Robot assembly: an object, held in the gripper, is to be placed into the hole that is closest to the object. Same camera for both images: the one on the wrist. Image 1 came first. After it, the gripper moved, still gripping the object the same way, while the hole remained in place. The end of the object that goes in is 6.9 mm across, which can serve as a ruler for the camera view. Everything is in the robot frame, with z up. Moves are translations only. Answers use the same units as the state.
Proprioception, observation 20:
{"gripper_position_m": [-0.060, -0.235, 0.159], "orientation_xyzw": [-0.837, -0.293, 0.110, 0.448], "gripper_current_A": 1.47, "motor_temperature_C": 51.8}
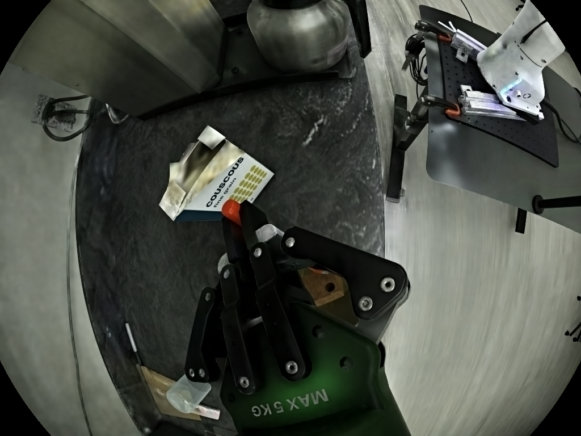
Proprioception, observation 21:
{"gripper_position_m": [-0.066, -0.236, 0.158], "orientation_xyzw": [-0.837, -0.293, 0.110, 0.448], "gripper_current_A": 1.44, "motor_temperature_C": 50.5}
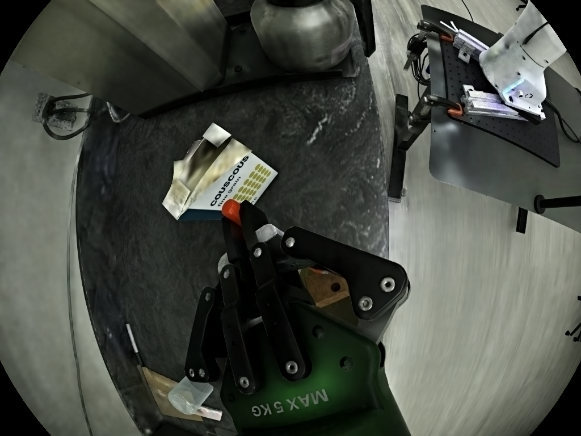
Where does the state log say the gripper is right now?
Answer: [-0.066, -0.236, 0.158]
